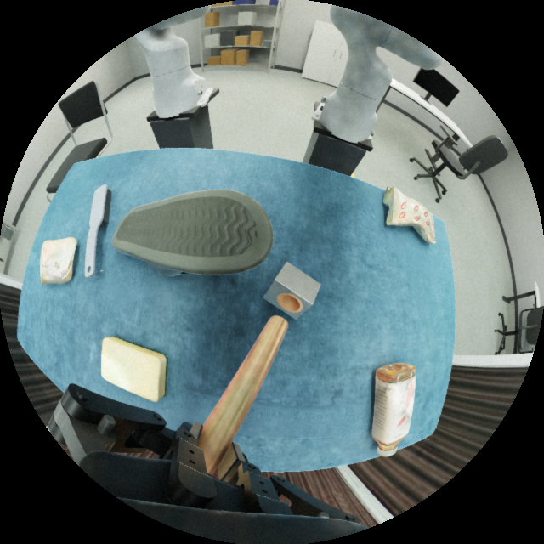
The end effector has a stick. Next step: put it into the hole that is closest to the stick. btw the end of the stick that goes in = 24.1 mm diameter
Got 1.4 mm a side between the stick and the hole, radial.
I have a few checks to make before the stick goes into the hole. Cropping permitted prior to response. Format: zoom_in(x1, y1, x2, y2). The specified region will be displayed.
zoom_in(200, 270, 320, 390)
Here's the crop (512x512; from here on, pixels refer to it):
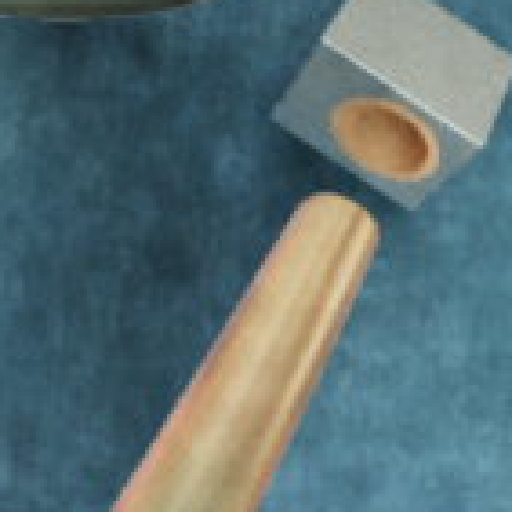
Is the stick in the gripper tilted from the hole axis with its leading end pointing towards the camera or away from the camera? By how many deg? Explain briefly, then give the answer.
If it were straight, the stick would be seen about 60° from end-on
It's seen about 48° from end-on
Its rear end leans 60 - 48 = 12° towards the camera, so its leading end points away from the camera
Answer: away, 12°
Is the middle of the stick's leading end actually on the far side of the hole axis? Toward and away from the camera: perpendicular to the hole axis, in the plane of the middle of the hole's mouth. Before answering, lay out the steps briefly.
Leading end at [337, 225], hole at [384, 140]
Gap along the axis ≈ 29.1 mm
Pushed straight in, it lands at [379, 149]
Its miss has a component of 9.7 px away from the camera
Scale that way ≈ 2.11 px/mm
Offset = 9.7 / 2.11 = 4.6 mm
Answer: yes
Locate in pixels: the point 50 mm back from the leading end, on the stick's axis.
[263, 368]
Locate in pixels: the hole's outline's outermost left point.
[342, 118]
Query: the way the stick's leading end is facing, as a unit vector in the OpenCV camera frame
[0.36, -0.46, 0.81]
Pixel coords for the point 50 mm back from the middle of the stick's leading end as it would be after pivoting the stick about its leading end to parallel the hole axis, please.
[248, 381]
